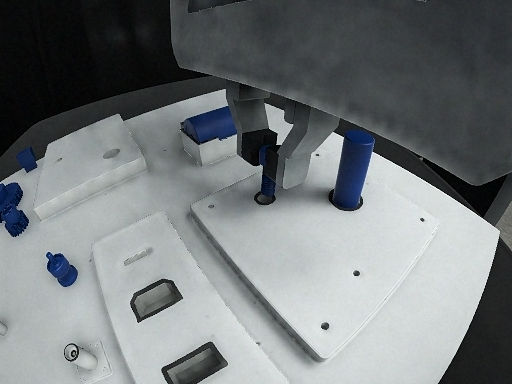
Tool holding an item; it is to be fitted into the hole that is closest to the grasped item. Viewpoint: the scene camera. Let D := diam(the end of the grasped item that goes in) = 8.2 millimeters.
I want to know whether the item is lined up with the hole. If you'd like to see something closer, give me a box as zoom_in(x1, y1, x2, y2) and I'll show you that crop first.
zoom_in(220, 160, 320, 260)
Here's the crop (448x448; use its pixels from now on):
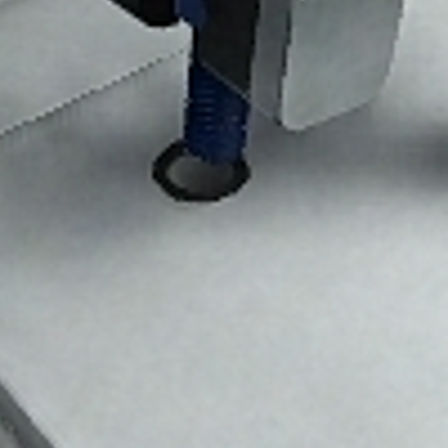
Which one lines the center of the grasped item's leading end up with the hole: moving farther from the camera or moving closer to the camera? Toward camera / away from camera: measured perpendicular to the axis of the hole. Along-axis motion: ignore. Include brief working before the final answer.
Lower end at [213, 147], hole at [200, 169]
Gap along the axis ≈ 2.3 mm
Pushed straight in, it lands at [213, 160]
Its miss has a component of 8.5 px farther from the camera
Scale that way ≈ 4.92 px/mm
Offset = 8.5 / 4.92 = 1.7 mm
Final answer: Closer
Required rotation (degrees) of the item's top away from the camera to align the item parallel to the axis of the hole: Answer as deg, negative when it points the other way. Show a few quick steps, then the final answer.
Lower end at [213, 147]
10 mm back along its center line: [219, 83]
If it were straight, that would be at [212, 86]
The difference has a component of 3.7 px farther from the camera
At about 4.72 px/mm, that's 3.7 / 4.72 = 0.8 mm
Its top leans asin(0.8 / 10) = 5° that way, so its lower end points closer to the camera
Final answer: -5
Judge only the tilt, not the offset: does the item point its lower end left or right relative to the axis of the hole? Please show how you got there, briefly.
Lower end at [213, 147]
10 mm back along its center line: [219, 83]
If it were straight, that would be at [212, 86]
The difference has a component of 7.2 px right
At about 7.88 px/mm, that's 7.2 / 7.88 = 0.9 mm
Its top leans asin(0.9 / 10) = 5° that way, so its lower end points left
Final answer: Left
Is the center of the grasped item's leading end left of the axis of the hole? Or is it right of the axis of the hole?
Right
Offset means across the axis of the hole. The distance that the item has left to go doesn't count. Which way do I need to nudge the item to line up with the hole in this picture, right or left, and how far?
Left, 1.7 mm
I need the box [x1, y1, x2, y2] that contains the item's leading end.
[182, 129, 244, 166]
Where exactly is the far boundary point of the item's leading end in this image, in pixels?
[212, 129]
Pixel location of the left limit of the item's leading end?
[182, 145]
